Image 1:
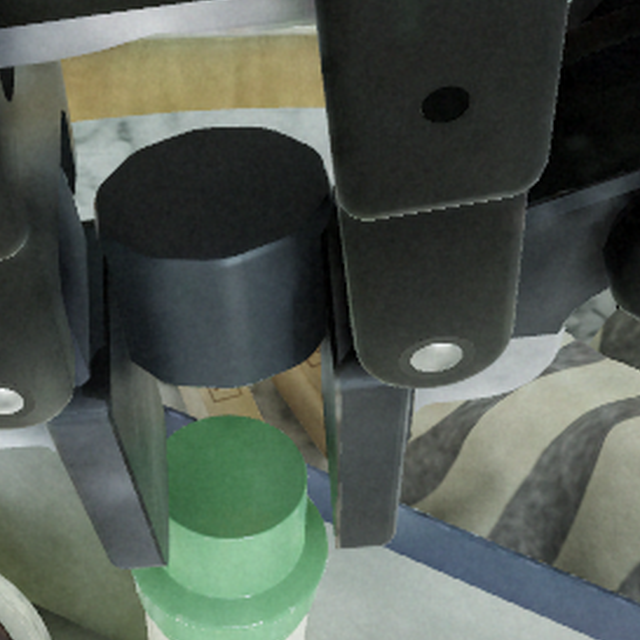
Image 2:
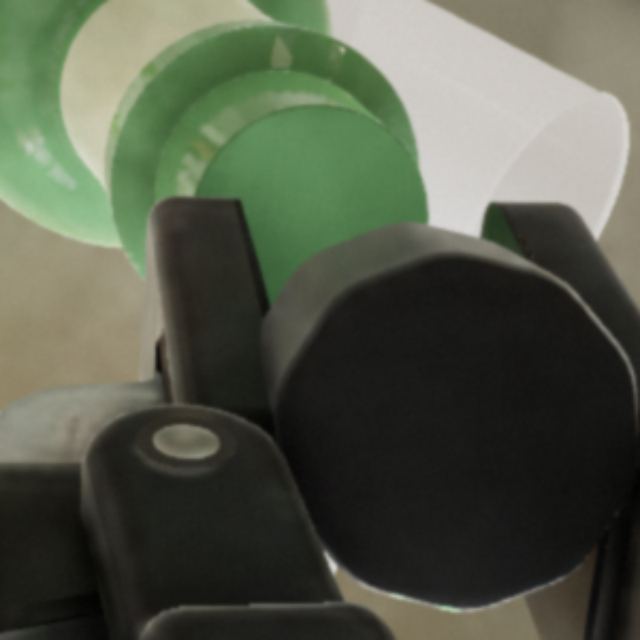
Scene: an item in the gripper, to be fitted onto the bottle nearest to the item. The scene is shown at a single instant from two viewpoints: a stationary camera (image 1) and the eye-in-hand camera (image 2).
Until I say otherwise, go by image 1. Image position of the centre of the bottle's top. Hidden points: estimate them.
(228, 474)
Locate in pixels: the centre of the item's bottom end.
(226, 317)
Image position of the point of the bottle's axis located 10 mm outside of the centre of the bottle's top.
(229, 423)
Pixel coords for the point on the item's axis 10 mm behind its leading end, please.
(214, 233)
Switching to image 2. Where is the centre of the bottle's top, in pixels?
(310, 224)
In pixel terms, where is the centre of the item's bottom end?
(411, 386)
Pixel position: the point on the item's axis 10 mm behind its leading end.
(441, 420)
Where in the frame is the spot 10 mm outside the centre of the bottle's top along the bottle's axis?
(342, 256)
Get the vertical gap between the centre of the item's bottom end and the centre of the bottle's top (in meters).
0.0307
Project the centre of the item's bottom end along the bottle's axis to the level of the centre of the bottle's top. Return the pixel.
(300, 265)
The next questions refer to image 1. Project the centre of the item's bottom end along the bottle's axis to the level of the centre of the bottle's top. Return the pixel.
(224, 496)
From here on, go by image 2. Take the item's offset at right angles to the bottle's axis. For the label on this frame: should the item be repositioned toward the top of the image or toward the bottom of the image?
Top
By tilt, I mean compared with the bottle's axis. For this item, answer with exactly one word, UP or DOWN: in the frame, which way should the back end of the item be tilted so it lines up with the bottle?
DOWN
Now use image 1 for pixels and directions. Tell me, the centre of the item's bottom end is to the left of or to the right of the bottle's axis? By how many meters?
0.0005 m left
